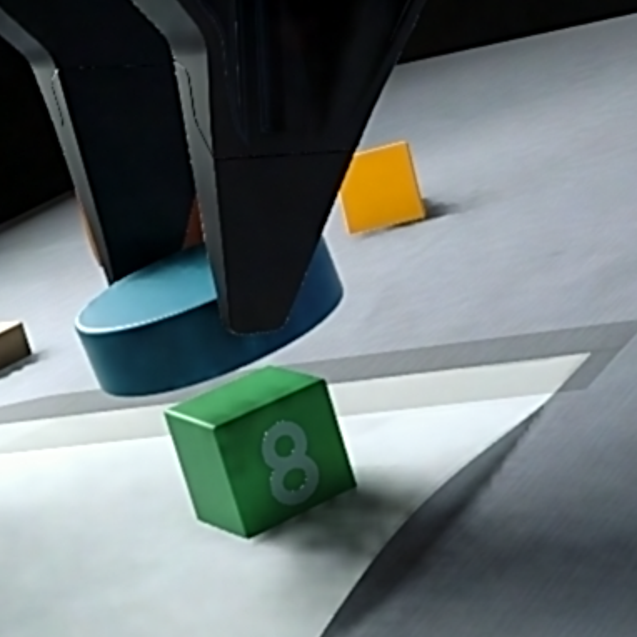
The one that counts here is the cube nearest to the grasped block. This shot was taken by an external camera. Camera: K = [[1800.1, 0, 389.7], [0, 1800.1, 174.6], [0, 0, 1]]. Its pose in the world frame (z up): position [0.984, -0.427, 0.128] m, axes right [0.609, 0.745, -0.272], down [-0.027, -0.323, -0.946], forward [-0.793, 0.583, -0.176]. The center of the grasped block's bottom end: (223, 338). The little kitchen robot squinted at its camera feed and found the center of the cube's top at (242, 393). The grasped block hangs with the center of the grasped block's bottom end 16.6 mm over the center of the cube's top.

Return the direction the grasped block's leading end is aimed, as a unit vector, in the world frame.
[0.02, 0.08, -1.00]
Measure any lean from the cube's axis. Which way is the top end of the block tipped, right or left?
It's tipped left.
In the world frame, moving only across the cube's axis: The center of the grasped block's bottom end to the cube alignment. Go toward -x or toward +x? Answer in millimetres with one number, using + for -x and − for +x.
14.2
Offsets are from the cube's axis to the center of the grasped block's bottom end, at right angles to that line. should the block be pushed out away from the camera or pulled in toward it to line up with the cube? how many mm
pushed out away from the camera, 16.6 mm
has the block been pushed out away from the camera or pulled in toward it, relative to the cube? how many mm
pulled in toward the camera, 16.6 mm
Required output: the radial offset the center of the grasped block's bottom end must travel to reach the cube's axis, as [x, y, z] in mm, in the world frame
[-14.2, 8.6, 0.0]
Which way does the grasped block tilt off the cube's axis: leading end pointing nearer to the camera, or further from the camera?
Further
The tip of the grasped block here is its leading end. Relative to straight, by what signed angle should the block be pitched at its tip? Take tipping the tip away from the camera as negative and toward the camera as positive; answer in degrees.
+1.5°
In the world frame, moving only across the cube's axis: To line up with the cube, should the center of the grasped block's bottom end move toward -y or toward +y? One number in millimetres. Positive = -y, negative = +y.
-8.6
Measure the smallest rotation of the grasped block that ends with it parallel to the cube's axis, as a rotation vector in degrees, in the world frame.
[-5, 1, 0]
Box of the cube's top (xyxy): [159, 362, 328, 428]
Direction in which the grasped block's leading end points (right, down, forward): [0.34, 0.92, 0.21]
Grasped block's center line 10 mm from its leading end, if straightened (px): (208, 290)
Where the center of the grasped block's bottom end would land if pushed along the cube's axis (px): (247, 415)
